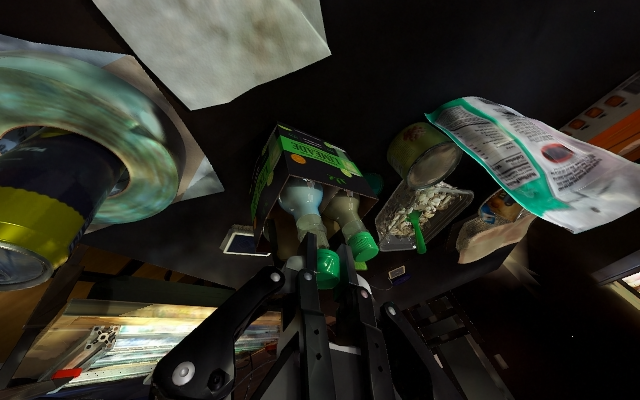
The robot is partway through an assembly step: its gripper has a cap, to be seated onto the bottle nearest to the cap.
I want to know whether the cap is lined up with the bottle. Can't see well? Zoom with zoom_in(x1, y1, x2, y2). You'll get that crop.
zoom_in(270, 200, 370, 300)
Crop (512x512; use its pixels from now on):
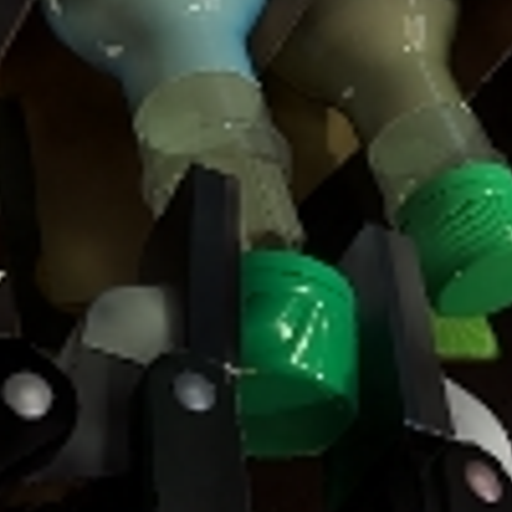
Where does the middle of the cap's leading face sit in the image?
(270, 299)
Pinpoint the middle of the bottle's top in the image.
(244, 263)
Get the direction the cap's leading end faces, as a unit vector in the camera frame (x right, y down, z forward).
[0.06, -0.64, 0.76]
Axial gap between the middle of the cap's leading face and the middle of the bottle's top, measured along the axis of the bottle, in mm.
9 mm
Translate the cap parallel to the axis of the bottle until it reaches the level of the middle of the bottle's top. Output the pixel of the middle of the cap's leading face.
(254, 246)
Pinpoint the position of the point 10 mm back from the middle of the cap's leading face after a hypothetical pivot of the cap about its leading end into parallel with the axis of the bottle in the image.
(290, 361)
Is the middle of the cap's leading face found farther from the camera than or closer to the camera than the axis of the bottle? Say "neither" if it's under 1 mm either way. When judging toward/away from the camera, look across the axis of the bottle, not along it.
Closer
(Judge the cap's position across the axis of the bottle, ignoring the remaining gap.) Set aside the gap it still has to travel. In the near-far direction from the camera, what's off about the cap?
It's too near the camera.
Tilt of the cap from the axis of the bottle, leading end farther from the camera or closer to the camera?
Farther
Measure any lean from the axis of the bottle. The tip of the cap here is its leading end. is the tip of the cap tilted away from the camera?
yes
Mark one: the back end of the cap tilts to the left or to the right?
left
